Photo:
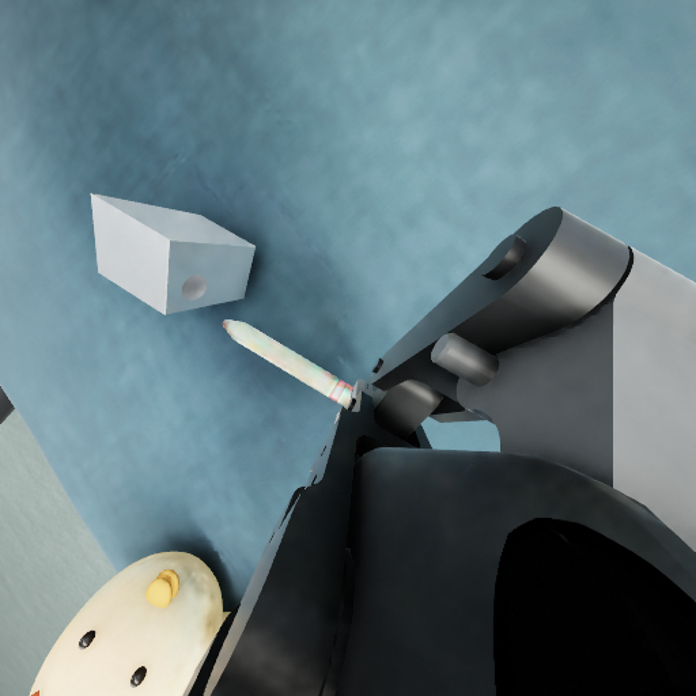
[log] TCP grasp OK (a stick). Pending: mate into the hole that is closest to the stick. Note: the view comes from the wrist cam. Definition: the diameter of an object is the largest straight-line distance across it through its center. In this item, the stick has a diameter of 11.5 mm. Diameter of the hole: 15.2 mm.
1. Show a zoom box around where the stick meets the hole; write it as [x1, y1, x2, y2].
[170, 220, 310, 360]
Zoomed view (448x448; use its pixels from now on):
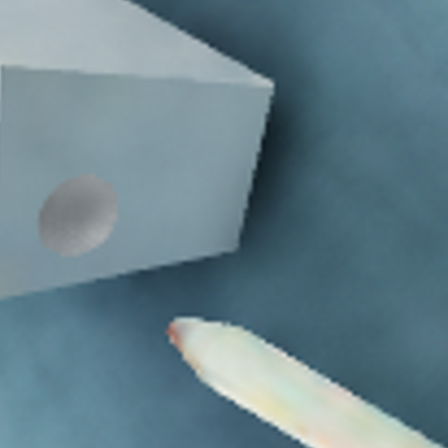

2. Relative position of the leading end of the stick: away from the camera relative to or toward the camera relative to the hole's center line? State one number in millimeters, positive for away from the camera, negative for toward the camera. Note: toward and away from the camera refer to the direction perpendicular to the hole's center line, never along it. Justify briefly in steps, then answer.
Leading end at (175, 326), hole at (80, 216)
Gap along the axis ≈ 21.1 mm
Pushed straight in, it lands at (83, 269)
Its miss has a component of 35.3 px away from the camera
Scale that way ≈ 4.43 px/mm
Offset = 35.3 / 4.43 = 8.0 mm
Answer: 8.0

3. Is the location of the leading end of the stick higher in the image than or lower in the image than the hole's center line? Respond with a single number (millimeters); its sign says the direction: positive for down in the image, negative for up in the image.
7.6

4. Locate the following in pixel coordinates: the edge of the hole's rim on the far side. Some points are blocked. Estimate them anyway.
(108, 235)

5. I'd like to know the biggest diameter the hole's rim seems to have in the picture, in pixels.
89 px

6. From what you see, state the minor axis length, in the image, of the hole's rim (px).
70 px

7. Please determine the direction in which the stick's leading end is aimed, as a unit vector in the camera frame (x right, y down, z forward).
[-0.86, -0.50, 0.08]

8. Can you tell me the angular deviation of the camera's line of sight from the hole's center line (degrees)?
49°

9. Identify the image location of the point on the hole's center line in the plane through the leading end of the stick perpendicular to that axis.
(177, 275)

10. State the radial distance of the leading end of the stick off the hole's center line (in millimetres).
11.0 mm
